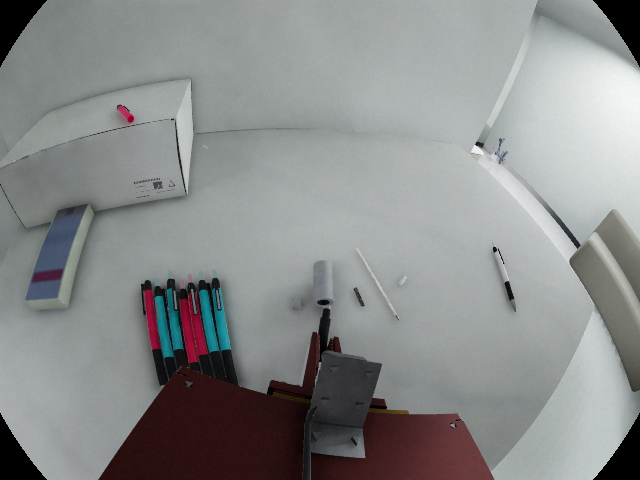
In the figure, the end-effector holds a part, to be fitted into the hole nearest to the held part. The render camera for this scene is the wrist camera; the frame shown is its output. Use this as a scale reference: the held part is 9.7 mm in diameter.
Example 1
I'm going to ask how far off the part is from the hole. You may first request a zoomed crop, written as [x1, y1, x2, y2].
[270, 270, 370, 370]
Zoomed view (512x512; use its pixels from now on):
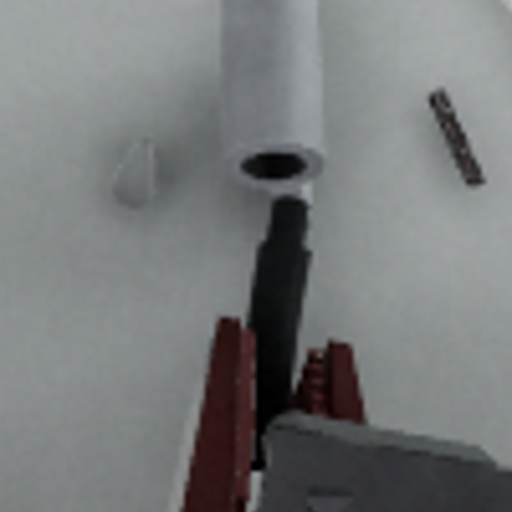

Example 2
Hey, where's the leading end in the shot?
x=291, y=204

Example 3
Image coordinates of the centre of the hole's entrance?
x=274, y=166

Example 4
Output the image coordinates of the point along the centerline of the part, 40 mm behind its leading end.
x=258, y=421

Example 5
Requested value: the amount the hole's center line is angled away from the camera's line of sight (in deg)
63 degrees

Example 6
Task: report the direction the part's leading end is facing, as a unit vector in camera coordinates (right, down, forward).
[0.14, -0.78, 0.61]

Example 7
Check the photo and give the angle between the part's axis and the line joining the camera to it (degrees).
68 degrees

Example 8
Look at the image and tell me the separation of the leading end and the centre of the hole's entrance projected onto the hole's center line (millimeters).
10.3 mm

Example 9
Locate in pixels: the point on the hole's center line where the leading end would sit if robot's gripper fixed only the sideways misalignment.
x=275, y=216

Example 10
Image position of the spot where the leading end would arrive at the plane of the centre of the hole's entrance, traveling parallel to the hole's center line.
x=289, y=152

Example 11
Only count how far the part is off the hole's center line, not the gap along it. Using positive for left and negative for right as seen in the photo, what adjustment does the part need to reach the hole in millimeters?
+2.9 mm

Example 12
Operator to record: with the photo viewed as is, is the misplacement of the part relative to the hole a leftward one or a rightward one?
Rightward

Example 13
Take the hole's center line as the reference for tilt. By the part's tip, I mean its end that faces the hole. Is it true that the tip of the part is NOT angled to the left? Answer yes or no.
yes

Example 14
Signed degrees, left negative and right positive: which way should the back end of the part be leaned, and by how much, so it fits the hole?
+9°

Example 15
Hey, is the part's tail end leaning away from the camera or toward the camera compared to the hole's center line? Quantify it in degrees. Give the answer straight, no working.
away, 3 degrees

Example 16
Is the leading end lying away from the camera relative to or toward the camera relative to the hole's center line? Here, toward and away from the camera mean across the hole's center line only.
toward

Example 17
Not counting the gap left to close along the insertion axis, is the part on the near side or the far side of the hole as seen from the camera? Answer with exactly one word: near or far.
near
